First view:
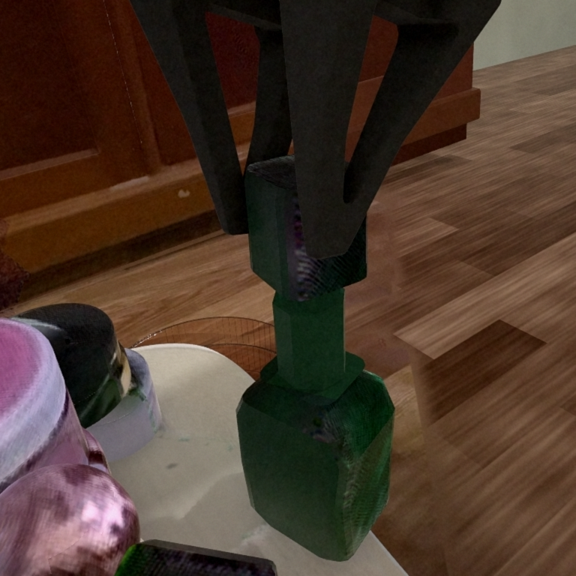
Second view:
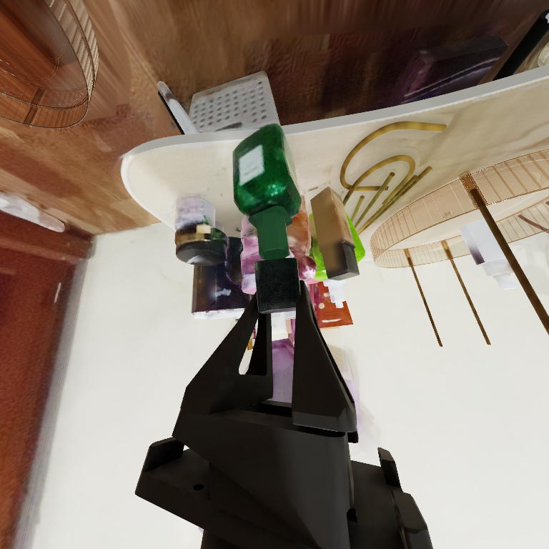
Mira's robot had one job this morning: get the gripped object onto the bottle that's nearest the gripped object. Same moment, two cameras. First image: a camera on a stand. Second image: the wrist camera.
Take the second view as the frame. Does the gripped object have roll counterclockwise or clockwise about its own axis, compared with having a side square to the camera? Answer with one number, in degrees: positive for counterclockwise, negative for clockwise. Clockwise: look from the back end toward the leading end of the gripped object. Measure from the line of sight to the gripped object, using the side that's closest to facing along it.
1.0

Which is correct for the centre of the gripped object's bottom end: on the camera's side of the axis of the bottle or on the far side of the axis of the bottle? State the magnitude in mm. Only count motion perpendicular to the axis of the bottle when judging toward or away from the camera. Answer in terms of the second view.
0.1 mm to the camera's side

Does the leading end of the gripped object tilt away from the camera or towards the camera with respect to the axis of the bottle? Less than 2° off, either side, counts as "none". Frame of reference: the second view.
none
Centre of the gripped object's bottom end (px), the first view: (307, 269)
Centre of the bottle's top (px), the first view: (308, 295)
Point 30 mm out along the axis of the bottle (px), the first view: (304, 208)
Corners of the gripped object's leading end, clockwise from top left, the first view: (244, 264), (319, 240), (375, 275), (293, 305)
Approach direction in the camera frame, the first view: [0.06, 0.85, 0.52]
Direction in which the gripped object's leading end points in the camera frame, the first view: [0.06, 0.86, 0.51]
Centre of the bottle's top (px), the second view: (274, 255)
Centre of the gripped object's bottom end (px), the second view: (276, 266)
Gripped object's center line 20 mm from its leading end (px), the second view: (278, 293)
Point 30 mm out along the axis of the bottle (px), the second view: (279, 294)
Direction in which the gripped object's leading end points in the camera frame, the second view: [-0.09, -0.95, 0.30]
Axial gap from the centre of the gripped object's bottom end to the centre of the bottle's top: 9.4 mm
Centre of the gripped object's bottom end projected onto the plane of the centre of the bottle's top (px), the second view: (274, 254)
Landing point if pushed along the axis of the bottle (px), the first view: (309, 295)
